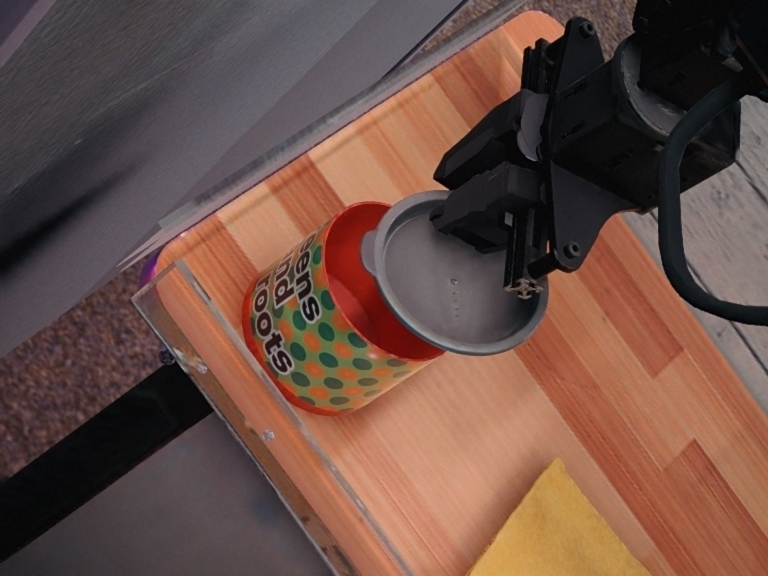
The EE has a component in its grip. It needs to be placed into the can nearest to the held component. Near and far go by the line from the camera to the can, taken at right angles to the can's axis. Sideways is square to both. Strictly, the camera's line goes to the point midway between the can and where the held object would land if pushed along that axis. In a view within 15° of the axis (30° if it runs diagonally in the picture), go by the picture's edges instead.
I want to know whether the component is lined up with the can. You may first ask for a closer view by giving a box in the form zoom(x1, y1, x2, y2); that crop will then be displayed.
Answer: zoom(270, 146, 700, 576)
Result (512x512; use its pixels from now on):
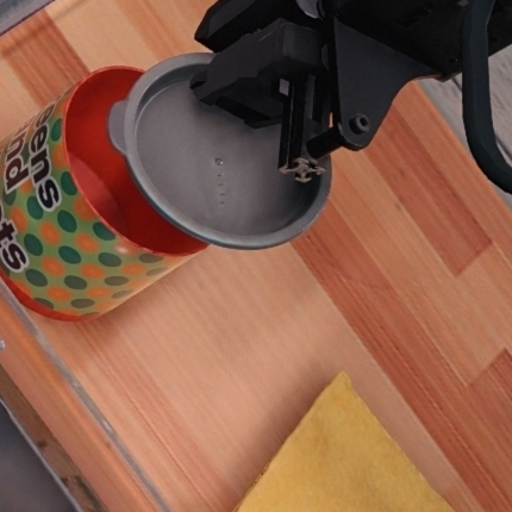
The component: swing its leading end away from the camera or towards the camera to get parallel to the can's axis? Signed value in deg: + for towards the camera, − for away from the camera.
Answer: 11
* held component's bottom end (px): (220, 159)
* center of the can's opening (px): (148, 159)
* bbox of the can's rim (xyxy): [65, 68, 228, 253]
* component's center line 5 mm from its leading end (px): (226, 150)
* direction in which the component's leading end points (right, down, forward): [-0.34, 0.50, 0.80]
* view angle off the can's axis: 46°
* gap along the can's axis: 28.8 mm
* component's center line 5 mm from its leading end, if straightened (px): (230, 152)
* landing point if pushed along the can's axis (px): (161, 198)
